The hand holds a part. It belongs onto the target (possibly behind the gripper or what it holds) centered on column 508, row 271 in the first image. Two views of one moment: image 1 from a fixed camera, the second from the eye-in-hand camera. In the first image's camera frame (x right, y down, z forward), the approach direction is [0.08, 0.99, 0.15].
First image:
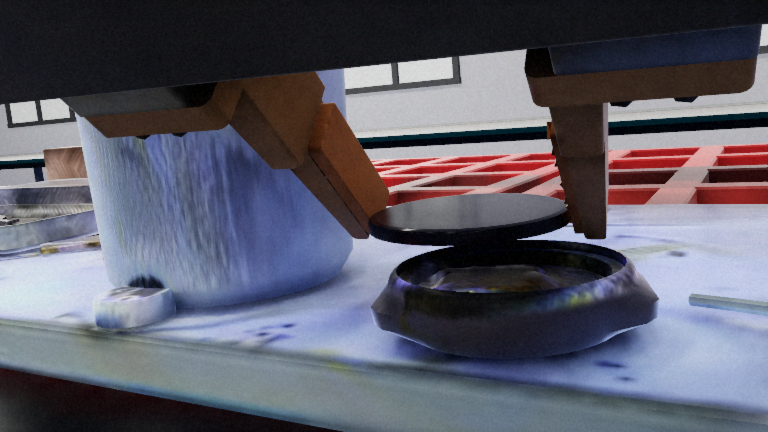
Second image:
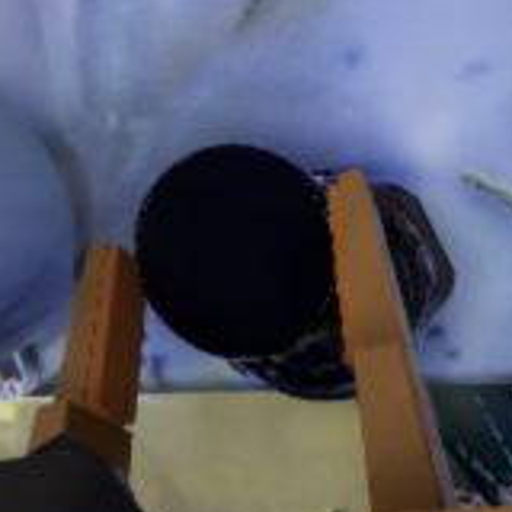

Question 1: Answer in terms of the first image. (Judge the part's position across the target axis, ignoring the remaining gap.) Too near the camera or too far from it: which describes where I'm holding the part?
Too far from it.

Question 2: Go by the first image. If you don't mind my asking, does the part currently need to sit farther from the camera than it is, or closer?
closer

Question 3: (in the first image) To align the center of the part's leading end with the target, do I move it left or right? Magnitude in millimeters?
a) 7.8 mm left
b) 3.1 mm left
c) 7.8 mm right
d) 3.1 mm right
c

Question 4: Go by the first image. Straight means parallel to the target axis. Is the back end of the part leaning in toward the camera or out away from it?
toward

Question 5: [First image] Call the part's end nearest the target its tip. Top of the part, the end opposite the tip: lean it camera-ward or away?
Away

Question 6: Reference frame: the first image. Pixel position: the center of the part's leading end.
(468, 222)

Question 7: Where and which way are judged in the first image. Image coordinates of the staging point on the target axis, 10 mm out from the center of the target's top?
(505, 223)

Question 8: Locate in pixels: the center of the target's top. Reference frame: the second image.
(312, 292)

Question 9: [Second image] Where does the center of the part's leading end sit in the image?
(235, 253)

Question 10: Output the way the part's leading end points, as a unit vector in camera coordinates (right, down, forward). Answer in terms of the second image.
[0.33, -0.20, 0.92]

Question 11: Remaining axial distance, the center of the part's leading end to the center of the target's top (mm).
8.1 mm

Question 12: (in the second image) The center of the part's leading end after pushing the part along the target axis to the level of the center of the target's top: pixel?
(247, 247)

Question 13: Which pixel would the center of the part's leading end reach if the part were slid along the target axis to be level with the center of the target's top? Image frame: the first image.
(470, 257)
